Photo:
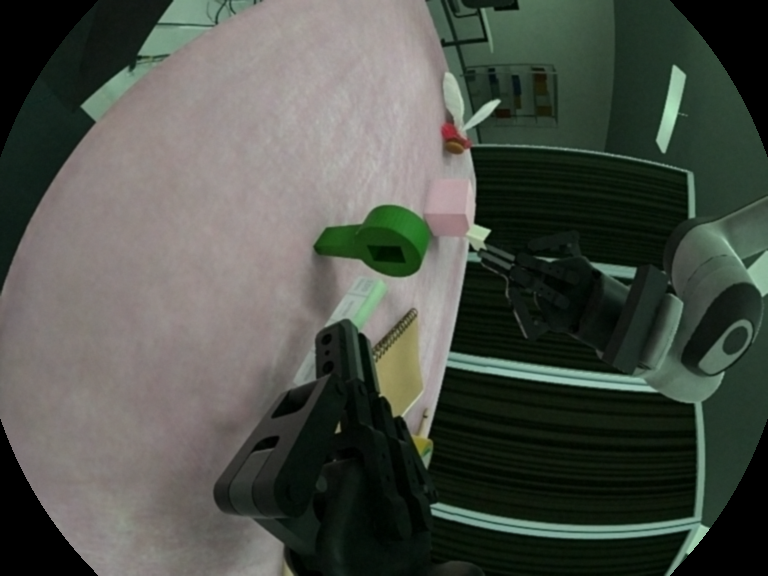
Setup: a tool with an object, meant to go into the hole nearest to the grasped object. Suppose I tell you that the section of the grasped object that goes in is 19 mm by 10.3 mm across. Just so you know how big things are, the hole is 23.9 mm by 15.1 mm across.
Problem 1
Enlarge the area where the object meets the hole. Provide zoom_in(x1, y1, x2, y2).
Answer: zoom_in(340, 210, 440, 310)
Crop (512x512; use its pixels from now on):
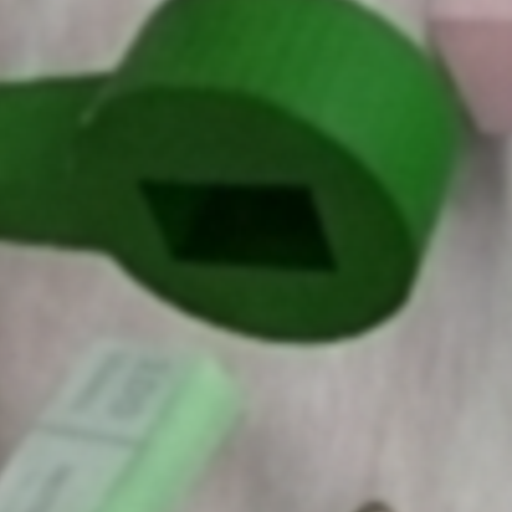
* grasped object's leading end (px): [170, 368]
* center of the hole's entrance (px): [237, 226]
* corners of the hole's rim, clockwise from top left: [136, 180], [309, 187], [339, 273], [173, 262]
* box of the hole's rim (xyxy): [136, 180, 339, 273]
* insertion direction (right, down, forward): [0.34, -0.78, 0.52]
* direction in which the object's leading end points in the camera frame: [0.48, -0.79, 0.38]
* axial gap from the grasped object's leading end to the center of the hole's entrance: 21.3 mm
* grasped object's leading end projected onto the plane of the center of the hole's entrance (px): [231, 241]
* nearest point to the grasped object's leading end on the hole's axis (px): [176, 355]

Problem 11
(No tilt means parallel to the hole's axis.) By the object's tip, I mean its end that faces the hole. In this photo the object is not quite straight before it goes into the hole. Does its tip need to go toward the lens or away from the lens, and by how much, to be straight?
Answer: Away from the lens, 9°

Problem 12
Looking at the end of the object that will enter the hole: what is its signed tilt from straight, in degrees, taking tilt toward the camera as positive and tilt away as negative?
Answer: 9°

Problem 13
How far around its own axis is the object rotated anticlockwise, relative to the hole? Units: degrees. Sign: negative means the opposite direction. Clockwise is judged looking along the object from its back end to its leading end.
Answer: +15

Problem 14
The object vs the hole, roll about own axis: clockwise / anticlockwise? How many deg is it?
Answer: 15 deg anticlockwise

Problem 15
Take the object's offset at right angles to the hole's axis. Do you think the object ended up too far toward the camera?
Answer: No

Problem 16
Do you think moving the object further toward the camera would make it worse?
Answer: No

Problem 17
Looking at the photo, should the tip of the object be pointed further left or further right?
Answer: It should be pointed further left.
